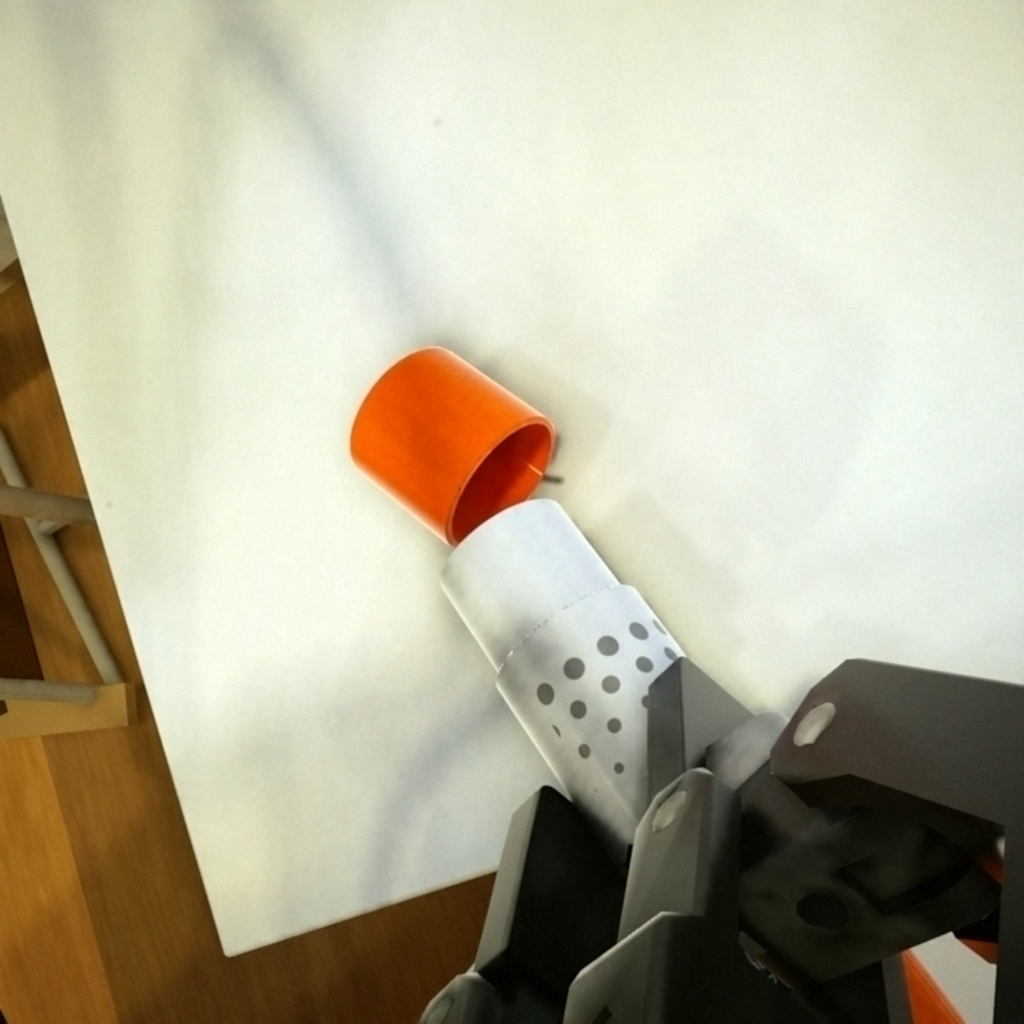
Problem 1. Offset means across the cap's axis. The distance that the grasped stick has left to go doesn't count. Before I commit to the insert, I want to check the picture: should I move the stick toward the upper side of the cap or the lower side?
Move it toward the upper side in the picture.
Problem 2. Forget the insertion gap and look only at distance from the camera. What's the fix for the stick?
Move it away from the camera.
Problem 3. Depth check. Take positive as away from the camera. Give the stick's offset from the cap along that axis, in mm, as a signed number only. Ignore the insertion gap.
-2.9
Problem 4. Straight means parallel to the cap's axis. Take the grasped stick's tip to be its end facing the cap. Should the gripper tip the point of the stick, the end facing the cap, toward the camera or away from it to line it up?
Toward the camera
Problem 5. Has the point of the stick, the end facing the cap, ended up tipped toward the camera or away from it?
Away from it
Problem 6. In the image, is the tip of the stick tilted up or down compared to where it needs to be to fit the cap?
up
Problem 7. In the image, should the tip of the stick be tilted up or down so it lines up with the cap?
down
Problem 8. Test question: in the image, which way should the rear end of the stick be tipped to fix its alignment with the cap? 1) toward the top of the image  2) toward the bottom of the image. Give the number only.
1
